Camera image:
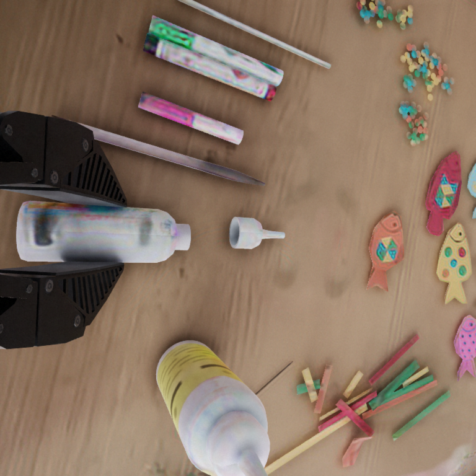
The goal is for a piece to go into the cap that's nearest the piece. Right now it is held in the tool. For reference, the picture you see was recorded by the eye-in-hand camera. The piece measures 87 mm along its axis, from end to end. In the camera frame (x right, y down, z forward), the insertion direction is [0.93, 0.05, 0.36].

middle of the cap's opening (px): [234, 232]
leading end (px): [187, 237]
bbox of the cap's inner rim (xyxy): [229, 219, 239, 245]
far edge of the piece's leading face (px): [184, 236]
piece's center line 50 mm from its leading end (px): [97, 233]
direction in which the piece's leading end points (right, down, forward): [0.92, 0.04, 0.38]
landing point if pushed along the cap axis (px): [235, 239]
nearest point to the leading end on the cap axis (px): [187, 229]

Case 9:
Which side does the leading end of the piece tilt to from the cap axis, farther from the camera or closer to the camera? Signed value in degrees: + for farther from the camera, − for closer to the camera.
1.1

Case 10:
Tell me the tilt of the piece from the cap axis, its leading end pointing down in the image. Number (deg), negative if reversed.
-0.6

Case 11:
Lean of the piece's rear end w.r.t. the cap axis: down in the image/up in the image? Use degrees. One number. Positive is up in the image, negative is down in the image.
-0.6

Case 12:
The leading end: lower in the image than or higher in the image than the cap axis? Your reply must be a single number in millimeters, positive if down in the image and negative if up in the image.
4

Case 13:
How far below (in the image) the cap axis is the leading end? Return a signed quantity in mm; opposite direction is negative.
4

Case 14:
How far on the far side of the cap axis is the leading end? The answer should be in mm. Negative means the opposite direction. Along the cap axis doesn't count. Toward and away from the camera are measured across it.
-2
